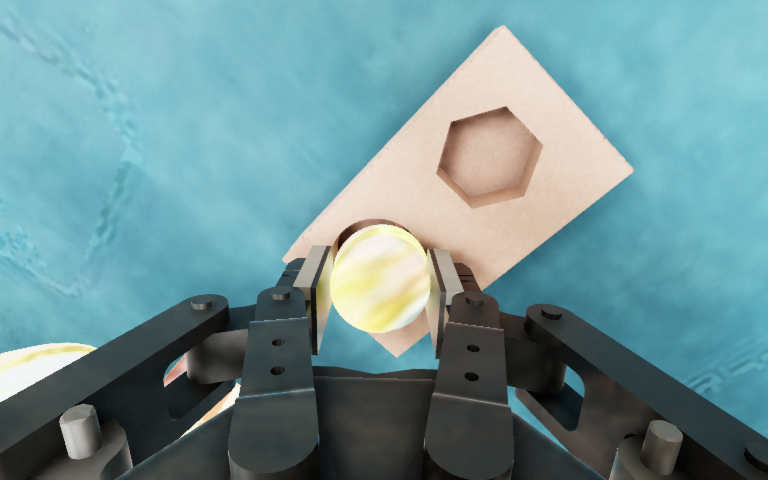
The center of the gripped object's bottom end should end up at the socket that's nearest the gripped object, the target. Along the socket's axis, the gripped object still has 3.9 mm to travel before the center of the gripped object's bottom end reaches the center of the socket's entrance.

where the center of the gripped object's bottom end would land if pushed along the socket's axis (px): (381, 265)
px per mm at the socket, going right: 2.6
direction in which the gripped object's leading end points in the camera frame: [0.01, -0.17, 0.99]
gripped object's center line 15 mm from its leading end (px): (379, 280)
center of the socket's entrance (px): (376, 263)
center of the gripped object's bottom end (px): (380, 270)
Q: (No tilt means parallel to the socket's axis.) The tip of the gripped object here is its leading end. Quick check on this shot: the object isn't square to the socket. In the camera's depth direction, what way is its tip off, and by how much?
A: Away from the camera, 15°
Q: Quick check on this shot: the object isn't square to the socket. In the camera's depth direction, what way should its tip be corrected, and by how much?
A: Toward the camera, 15°
